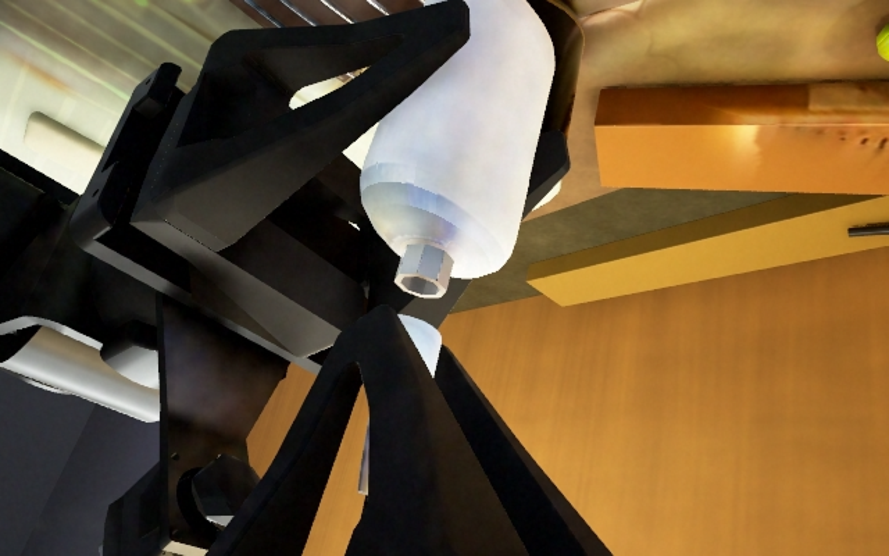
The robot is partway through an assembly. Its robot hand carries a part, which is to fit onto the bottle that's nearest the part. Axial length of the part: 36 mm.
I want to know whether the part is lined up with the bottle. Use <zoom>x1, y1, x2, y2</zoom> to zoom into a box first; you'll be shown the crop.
<zoom>230, 186, 600, 556</zoom>
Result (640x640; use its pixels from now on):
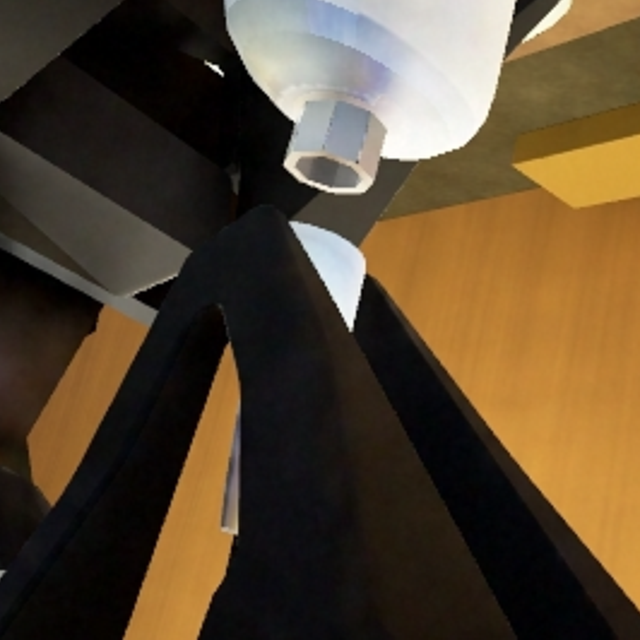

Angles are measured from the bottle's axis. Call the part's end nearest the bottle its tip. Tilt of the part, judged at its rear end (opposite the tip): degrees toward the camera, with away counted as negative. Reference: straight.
7°

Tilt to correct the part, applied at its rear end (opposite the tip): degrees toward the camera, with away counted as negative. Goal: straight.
-7°

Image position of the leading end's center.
(303, 254)

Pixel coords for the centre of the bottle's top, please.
(327, 173)

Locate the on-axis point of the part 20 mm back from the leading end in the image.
(264, 401)

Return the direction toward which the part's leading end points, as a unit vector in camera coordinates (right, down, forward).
[0.20, -0.82, 0.53]

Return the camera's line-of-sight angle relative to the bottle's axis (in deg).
66

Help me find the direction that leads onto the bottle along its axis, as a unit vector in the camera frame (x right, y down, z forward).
[0.24, -0.87, 0.43]

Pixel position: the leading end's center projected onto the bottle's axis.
(304, 253)

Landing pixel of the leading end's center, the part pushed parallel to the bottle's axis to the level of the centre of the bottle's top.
(326, 174)
